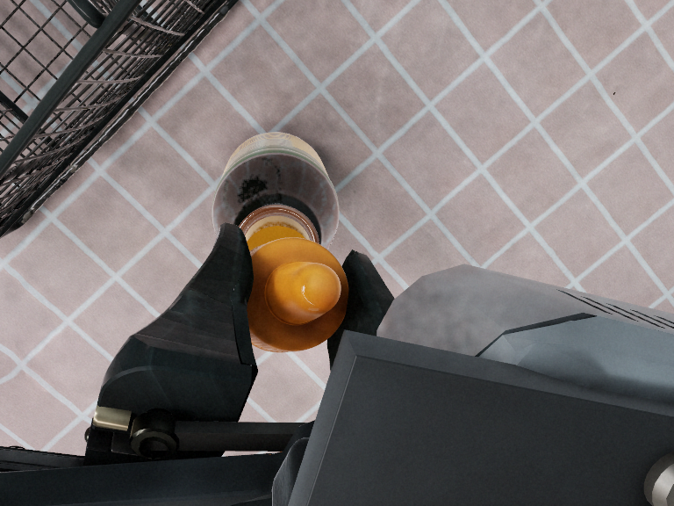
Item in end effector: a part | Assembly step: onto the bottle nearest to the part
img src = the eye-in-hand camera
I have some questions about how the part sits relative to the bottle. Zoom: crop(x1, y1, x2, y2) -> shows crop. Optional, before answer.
crop(150, 120, 500, 470)
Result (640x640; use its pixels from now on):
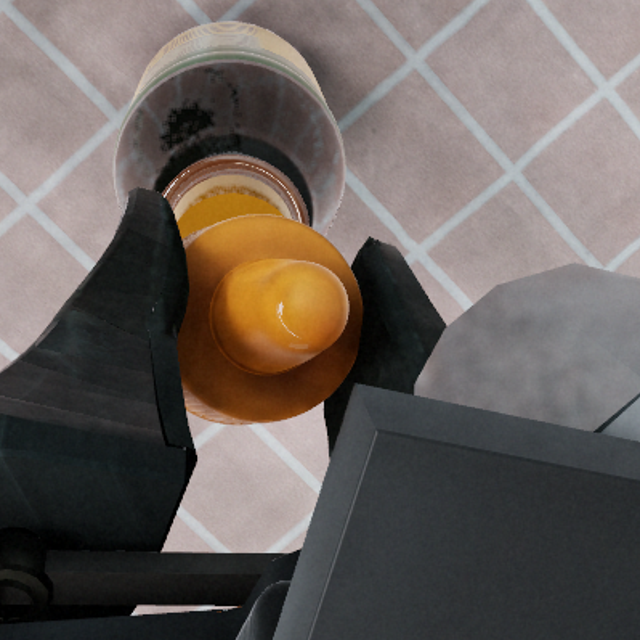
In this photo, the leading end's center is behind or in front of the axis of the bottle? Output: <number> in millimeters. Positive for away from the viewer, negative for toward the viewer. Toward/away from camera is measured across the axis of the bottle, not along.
-2
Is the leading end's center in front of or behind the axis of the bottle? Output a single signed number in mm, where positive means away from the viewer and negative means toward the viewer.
-2
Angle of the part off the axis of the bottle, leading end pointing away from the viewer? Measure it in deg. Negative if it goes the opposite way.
22.4
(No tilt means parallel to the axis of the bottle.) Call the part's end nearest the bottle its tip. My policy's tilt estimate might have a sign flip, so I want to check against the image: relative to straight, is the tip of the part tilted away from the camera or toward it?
The tip is tilted away from the camera.
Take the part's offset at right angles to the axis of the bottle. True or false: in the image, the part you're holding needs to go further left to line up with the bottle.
True
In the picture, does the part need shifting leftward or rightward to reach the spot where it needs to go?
It needs shifting leftward.
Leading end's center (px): [238, 323]
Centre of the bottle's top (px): [232, 259]
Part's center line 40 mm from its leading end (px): [298, 309]
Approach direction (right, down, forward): [-0.09, -0.28, 0.95]
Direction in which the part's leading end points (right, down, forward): [-0.27, 0.11, 0.96]
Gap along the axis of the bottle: 39 mm
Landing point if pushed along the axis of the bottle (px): [236, 250]
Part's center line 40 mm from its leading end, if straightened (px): [242, 433]
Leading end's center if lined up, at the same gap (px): [234, 333]
